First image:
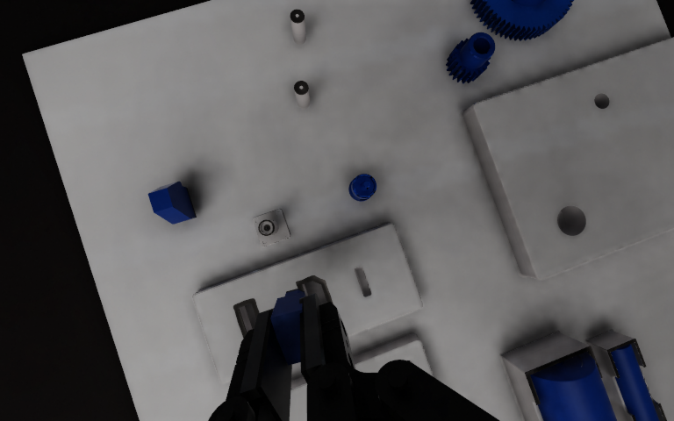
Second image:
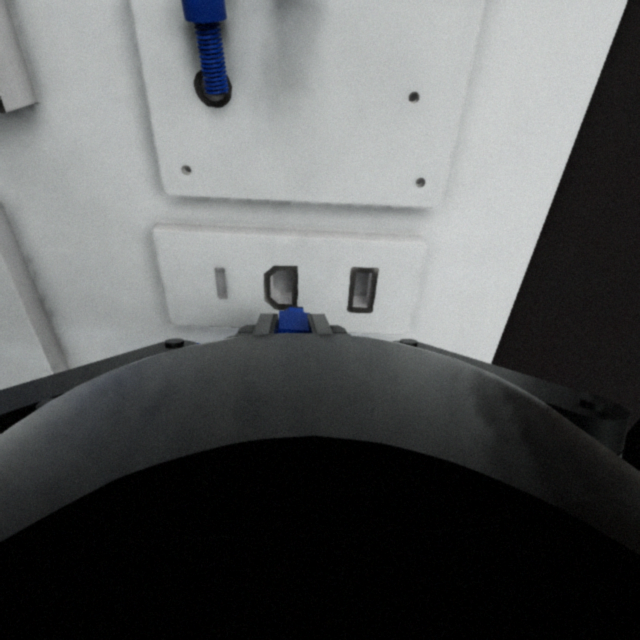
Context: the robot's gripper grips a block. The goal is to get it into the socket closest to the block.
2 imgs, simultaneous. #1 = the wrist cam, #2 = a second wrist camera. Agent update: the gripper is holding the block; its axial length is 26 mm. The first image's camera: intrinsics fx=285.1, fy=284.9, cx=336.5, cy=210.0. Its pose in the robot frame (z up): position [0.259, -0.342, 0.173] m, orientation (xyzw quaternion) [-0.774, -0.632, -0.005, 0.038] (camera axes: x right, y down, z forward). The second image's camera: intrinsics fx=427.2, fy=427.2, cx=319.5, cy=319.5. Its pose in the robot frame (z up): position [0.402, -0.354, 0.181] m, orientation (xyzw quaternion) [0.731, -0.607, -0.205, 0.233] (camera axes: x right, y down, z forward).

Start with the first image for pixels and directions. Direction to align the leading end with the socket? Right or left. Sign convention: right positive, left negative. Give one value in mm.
+8
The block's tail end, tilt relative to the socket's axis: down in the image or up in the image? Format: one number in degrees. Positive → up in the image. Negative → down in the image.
-12
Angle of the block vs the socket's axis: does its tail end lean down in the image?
Yes
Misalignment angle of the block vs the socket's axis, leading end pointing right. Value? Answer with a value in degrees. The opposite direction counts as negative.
0
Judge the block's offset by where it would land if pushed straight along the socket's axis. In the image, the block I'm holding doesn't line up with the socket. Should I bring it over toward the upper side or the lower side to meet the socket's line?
lower
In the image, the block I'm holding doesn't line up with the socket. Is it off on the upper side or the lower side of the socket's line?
upper
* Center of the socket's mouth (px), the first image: [315, 298]
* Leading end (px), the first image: [299, 305]
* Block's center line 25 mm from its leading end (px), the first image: [293, 336]
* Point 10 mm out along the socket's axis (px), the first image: [315, 302]
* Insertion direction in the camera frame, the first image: [-0.06, 0.05, 1.00]
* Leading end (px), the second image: [292, 323]
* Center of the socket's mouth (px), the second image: [281, 288]
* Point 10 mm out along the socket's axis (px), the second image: [279, 300]
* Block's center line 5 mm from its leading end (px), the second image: [292, 329]
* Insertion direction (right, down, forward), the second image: [0.02, -0.59, 0.81]
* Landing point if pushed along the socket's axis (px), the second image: [295, 296]
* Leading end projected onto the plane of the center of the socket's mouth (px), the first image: [302, 294]
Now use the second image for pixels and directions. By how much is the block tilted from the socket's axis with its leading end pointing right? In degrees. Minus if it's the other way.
-3
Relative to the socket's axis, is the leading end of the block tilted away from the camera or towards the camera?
Away
